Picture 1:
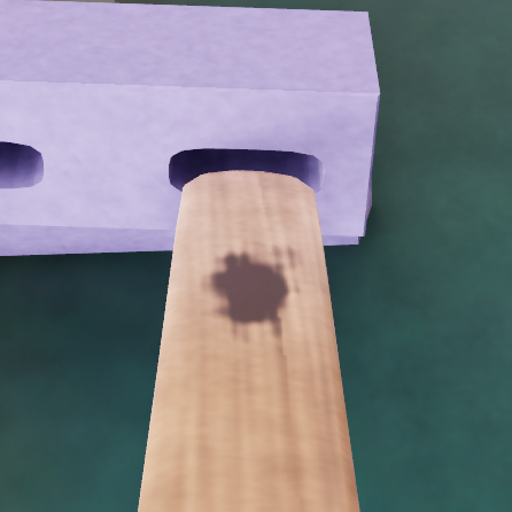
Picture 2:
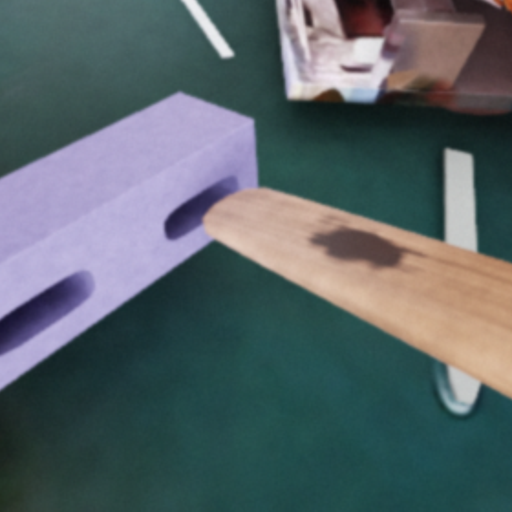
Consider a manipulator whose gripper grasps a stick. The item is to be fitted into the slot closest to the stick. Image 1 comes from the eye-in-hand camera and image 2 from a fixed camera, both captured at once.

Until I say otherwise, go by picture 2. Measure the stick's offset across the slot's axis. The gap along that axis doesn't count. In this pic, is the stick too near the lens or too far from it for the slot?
Too near
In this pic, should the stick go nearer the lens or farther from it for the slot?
Farther
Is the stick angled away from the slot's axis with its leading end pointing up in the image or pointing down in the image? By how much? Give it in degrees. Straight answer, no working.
3.5° down
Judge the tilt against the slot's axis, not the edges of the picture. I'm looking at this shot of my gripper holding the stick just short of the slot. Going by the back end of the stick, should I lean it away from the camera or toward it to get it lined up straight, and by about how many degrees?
Away from the camera, 4.2°
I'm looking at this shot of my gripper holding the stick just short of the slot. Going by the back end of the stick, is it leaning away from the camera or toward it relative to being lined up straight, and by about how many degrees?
Toward the camera, 4.2°
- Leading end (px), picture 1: (248, 175)
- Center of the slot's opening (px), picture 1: (246, 173)
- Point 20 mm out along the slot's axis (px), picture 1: (246, 240)
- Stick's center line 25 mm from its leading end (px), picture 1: (248, 251)
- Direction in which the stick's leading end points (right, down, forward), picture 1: [0.02, -0.48, 0.88]
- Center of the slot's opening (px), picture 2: (203, 207)
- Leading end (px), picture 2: (220, 203)
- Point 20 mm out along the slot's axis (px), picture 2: (258, 236)
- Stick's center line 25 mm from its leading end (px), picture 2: (296, 234)
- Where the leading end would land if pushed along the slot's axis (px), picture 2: (202, 193)
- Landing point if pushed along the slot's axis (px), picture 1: (248, 153)
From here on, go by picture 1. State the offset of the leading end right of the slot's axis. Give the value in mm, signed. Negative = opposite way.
0.4
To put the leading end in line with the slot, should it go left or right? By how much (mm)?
0.4 mm left
